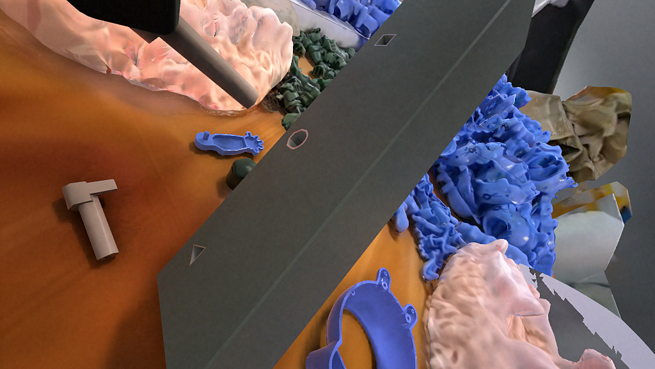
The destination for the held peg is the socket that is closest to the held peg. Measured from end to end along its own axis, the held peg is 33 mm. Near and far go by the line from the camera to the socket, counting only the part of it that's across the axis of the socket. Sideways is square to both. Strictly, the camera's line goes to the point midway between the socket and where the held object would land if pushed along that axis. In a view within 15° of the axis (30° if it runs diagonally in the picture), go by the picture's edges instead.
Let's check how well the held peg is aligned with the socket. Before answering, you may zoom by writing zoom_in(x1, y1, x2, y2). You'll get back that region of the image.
zoom_in(150, 0, 380, 230)
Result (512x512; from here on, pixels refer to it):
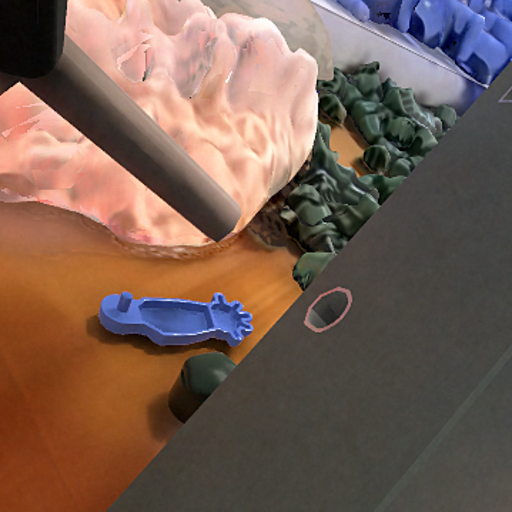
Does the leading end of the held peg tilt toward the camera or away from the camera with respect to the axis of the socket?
Away
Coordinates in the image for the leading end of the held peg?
(224,223)
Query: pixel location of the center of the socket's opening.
(327,309)
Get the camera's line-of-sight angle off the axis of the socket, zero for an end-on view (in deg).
57°
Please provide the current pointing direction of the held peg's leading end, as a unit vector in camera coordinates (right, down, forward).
[0.47, 0.37, 0.80]
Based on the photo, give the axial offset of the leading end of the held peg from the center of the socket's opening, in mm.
20.9 mm
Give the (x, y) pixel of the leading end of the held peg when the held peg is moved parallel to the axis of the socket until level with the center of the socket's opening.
(315,321)
